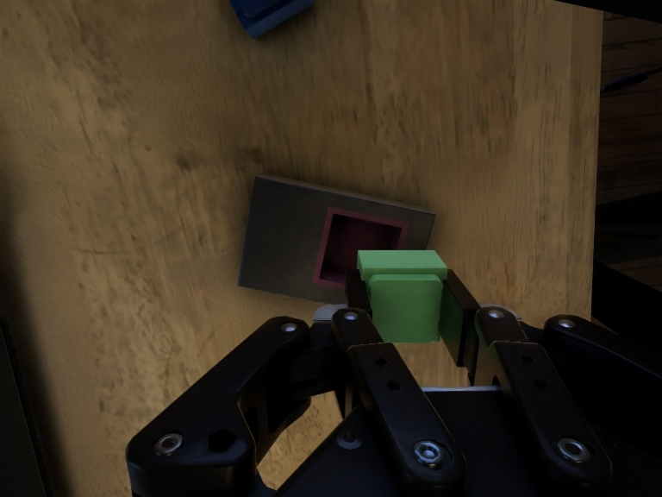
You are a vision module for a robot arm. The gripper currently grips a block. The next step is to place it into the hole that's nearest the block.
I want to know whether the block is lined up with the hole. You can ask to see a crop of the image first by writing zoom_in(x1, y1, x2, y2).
zoom_in(300, 130, 530, 360)
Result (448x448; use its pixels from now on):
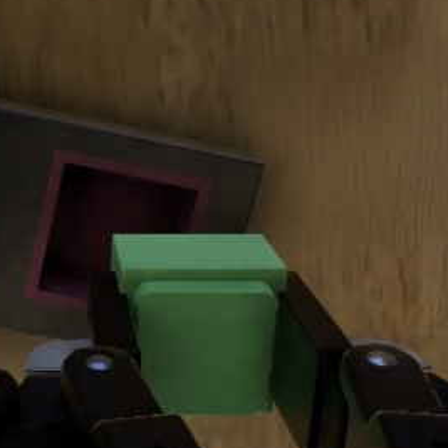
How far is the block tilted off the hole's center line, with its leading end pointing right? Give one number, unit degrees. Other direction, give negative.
-0.1
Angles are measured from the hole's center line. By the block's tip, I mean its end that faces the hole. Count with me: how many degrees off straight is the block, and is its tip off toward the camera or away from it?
4.3 degrees, toward the camera.
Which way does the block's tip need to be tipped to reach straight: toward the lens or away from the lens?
Away from the lens, by 4.3°.
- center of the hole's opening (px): (116, 241)
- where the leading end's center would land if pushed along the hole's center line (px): (169, 269)
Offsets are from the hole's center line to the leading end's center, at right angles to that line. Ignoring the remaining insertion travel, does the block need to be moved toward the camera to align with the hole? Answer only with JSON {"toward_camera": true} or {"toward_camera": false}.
{"toward_camera": true}
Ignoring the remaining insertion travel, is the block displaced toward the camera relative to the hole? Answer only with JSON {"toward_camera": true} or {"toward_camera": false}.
{"toward_camera": false}
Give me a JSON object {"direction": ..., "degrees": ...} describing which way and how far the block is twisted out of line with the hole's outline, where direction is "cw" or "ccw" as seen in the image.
{"direction": "ccw", "degrees": 11.4}
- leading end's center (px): (182, 302)
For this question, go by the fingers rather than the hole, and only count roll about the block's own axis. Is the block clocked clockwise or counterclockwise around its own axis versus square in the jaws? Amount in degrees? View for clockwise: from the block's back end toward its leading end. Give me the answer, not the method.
0.7 deg clockwise
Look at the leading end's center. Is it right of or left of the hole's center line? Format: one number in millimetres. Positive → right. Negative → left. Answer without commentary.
9.9
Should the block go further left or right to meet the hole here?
left
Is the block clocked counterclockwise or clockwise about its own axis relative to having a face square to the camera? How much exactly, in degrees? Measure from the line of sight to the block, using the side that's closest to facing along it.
23.3 deg clockwise
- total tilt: 4.3 deg
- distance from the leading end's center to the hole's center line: 14.7 mm
